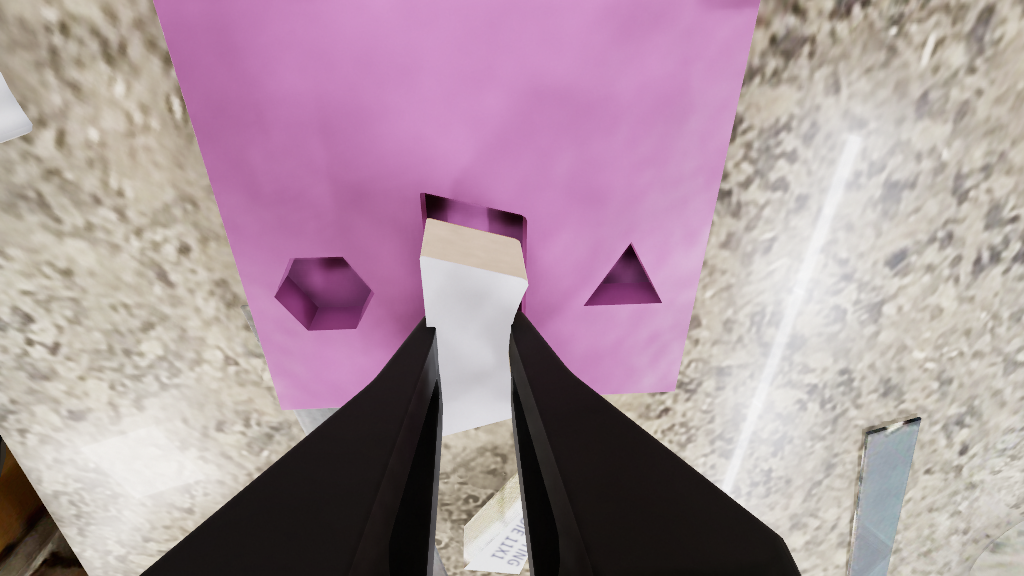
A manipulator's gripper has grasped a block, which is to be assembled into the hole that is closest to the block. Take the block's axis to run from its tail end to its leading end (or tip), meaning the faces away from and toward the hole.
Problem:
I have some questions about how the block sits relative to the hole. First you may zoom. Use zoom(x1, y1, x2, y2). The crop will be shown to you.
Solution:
zoom(290, 80, 670, 460)
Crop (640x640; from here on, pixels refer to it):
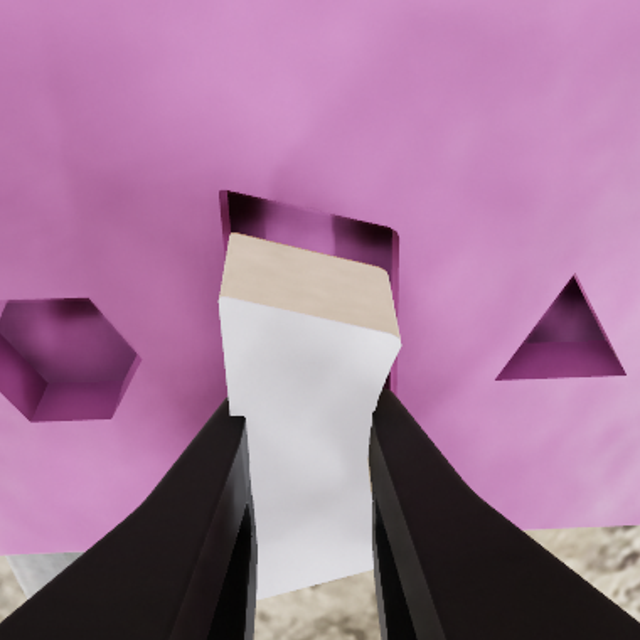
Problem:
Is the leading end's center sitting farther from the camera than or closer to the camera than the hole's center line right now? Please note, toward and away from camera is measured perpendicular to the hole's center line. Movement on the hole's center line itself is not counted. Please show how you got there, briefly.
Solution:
Leading end at (315, 384), hole at (316, 353)
Gap along the axis ≈ 5.2 mm
Pushed straight in, it lands at (315, 365)
Its miss has a component of 12.2 px farther from the camera
Scale that way ≈ 5.7 px/mm
Offset = 12.2 / 5.7 = 2.1 mm
Answer: farther
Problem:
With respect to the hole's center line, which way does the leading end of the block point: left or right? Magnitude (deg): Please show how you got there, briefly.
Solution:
Leading end at (315, 384)
10 mm back along its center line: (316, 425)
If it were straight, that would be at (316, 425)
The difference has a component of 0.1 px right
At about 7.44 px/mm, that's 0.1 / 7.44 = 0.0 mm
Its tail end leans asin(0.0 / 10) = 0° that way
Answer: 0°
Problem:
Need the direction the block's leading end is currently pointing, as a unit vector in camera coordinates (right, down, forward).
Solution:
[-0.07, -0.52, 0.85]
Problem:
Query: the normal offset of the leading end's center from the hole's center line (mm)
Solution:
2.2 mm
